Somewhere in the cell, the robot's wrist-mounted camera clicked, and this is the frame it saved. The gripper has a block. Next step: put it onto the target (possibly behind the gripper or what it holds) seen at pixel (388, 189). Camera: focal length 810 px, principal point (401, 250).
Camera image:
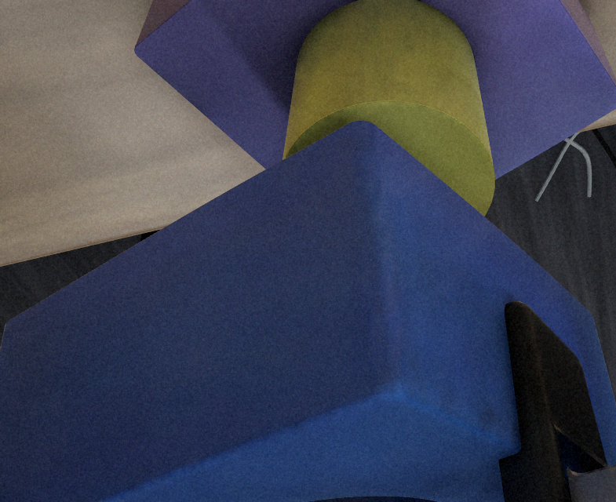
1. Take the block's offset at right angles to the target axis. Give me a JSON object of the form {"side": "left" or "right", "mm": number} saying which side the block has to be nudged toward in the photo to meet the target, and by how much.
{"side": "right", "mm": 12.2}
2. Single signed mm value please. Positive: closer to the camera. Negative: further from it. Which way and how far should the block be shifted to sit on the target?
16.8
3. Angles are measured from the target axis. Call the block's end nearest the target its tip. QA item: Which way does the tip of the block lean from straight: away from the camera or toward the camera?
The tip leans 12° toward the camera.
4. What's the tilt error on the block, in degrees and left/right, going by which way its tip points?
4° left
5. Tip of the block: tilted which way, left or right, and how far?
4° to the left
